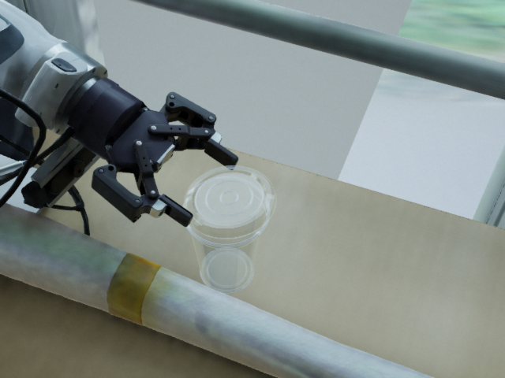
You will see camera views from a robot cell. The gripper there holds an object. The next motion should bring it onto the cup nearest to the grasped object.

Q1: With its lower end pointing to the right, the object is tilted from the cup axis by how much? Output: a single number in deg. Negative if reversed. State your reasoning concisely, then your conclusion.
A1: Lower end at (230, 202)
10 mm back along its center line: (228, 196)
If it were straight, that would be at (230, 196)
The difference has a component of 1.0 px to the left
At about 0.97 px/mm, that's 1.0 / 0.97 = 1.0 mm
Its top leans asin(1.0 / 10) = 6° that way, so its lower end points to the right
Final answer: +6
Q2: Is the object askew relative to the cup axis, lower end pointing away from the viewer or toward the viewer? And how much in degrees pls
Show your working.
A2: Lower end at (230, 202)
10 mm back along its center line: (228, 196)
If it were straight, that would be at (230, 196)
The difference has a component of 0.5 px away from the viewer
At about 0.76 px/mm, that's 0.5 / 0.76 = 0.7 mm
Its top leans asin(0.7 / 10) = 4° that way, so its lower end points toward the viewer
Final answer: Toward, 4°
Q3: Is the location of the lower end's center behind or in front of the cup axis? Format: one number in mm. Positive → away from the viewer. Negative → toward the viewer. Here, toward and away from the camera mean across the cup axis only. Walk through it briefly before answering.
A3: Lower end at (230, 202), cup at (226, 209)
Gap along the axis ≈ 13.7 mm
Pushed straight on, it lands at (230, 210)
Its miss has a component of 1.3 px toward the viewer
Scale that way ≈ 0.75 px/mm
Offset = 1.3 / 0.75 = 1.7 mm
Final answer: -1.7
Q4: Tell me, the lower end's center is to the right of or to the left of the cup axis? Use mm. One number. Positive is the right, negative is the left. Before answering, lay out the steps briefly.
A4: Lower end at (230, 202), cup at (226, 209)
Gap along the axis ≈ 13.7 mm
Pushed straight on, it lands at (230, 210)
Its miss has a component of 3.9 px to the right
Scale that way ≈ 0.95 px/mm
Offset = 3.9 / 0.95 = 4.1 mm
Final answer: +4.1
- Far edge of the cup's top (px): (225, 175)
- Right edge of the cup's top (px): (270, 209)
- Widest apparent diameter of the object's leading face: 93 px
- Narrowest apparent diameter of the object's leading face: 69 px
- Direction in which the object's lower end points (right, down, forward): [0.09, 0.68, 0.73]
